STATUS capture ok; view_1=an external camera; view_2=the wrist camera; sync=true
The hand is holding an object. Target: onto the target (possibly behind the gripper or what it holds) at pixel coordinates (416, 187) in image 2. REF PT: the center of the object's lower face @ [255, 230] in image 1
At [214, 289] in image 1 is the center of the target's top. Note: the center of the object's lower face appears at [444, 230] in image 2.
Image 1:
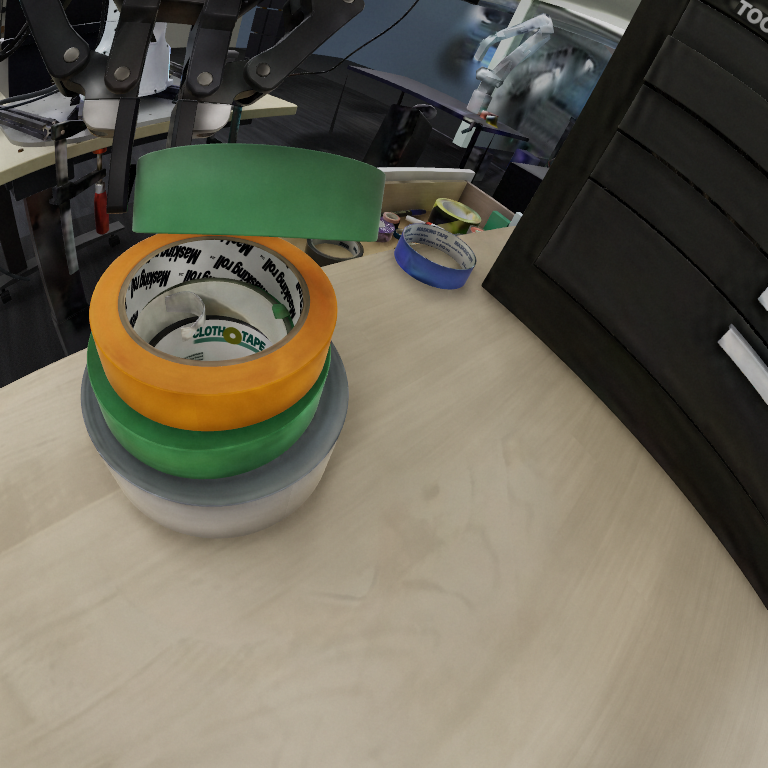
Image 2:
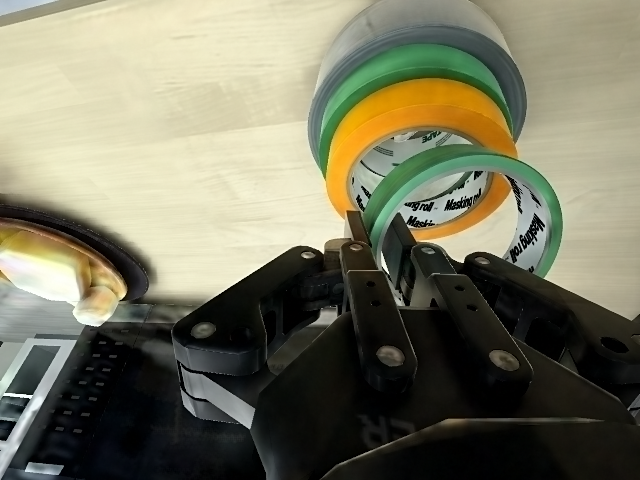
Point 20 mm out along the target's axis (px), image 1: [215, 248]
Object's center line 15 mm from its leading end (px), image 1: [259, 191]
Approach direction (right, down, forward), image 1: [-0.31, 0.60, 0.74]
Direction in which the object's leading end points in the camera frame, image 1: [-0.13, 0.92, 0.38]
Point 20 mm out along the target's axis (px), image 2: [418, 213]
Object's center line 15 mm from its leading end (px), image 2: [455, 242]
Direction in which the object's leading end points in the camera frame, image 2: [-0.02, -0.42, 0.91]
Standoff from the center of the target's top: 28.3 mm
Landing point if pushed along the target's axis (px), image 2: [439, 193]
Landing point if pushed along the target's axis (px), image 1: [248, 288]
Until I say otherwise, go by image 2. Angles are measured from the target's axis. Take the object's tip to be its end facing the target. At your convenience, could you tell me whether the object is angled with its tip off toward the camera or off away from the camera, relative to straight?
Away
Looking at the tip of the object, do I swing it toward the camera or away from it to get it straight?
Toward
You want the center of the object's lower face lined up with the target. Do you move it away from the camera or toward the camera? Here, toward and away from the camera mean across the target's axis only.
Toward
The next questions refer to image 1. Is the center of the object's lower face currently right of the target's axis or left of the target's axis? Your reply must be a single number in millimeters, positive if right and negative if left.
14.4
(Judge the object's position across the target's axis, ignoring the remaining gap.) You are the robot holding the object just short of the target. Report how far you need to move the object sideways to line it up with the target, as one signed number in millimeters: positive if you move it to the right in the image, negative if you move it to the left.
-14.4 mm
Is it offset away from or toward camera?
Away
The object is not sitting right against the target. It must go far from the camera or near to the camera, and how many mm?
Near to the camera, by 1.4 mm.
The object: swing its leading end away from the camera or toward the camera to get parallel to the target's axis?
Away
